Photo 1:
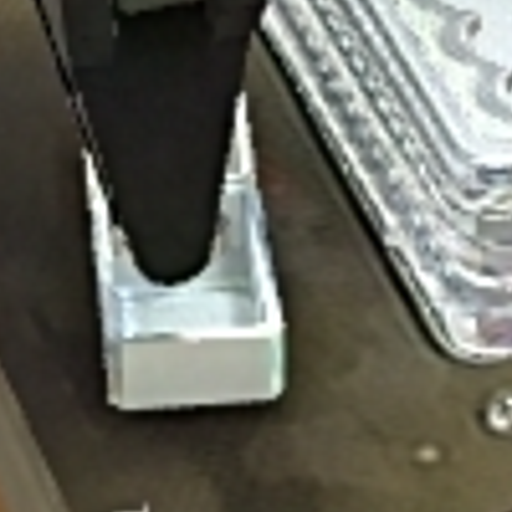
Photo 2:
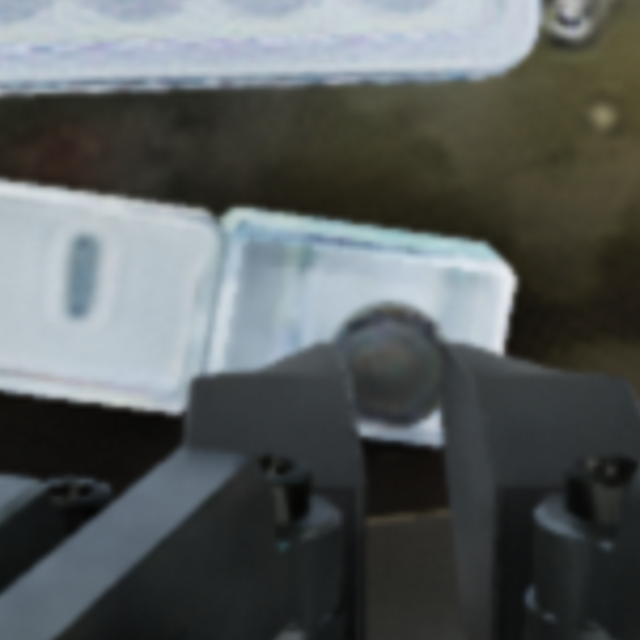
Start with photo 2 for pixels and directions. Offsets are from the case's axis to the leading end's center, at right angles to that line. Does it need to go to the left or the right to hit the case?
left

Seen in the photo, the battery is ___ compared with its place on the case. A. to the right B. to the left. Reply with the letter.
A

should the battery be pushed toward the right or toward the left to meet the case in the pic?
toward the left

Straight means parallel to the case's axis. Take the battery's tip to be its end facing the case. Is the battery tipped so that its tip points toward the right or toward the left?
Its tip points toward the right.

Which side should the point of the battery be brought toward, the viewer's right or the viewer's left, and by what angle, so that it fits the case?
The viewer's left, 8°

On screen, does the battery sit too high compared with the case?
No

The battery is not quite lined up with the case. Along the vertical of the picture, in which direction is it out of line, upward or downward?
Downward
